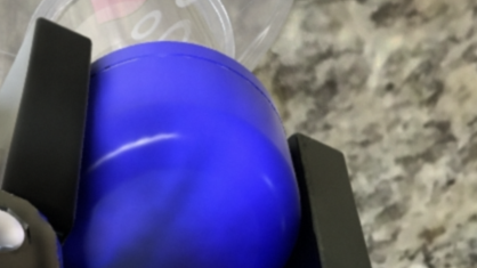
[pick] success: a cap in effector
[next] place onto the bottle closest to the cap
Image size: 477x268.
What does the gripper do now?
Tilt the cap's back end 7 degrees right, pivoting on its leading end. Then guide it straight on.

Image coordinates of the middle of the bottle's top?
x=153, y=123

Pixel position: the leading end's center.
x=164, y=151

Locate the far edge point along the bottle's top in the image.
x=181, y=198

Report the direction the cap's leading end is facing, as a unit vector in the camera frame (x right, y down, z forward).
[-0.08, -0.48, 0.87]

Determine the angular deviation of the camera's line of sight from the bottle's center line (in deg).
29 degrees

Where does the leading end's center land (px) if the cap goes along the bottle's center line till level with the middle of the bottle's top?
x=154, y=125
